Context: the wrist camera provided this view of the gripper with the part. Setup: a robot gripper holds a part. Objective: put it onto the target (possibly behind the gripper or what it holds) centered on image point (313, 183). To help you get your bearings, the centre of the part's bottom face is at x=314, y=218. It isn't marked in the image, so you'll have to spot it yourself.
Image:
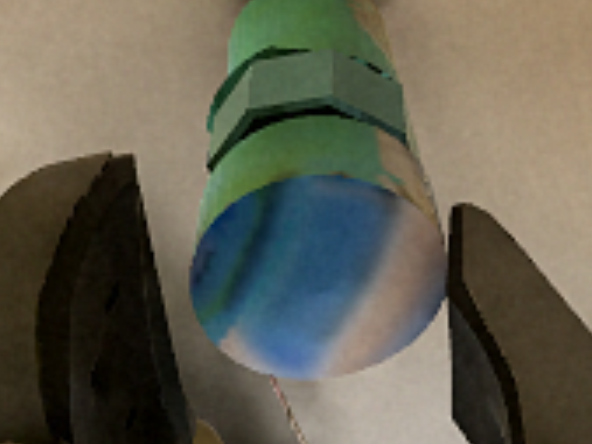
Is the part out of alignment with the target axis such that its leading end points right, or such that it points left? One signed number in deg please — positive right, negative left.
0
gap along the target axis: 1.7 mm
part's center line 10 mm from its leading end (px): x=313, y=269
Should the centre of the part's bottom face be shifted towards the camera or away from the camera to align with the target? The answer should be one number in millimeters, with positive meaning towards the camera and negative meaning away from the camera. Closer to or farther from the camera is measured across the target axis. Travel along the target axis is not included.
+4.5
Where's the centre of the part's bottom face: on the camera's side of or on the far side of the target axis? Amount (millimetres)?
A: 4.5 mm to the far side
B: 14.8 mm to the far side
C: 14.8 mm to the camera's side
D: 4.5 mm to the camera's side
A
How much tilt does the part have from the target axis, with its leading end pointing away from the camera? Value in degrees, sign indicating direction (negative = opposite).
+6
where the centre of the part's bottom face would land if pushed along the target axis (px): x=315, y=209
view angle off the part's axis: 37°
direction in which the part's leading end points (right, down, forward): [0.11, -0.42, 0.90]
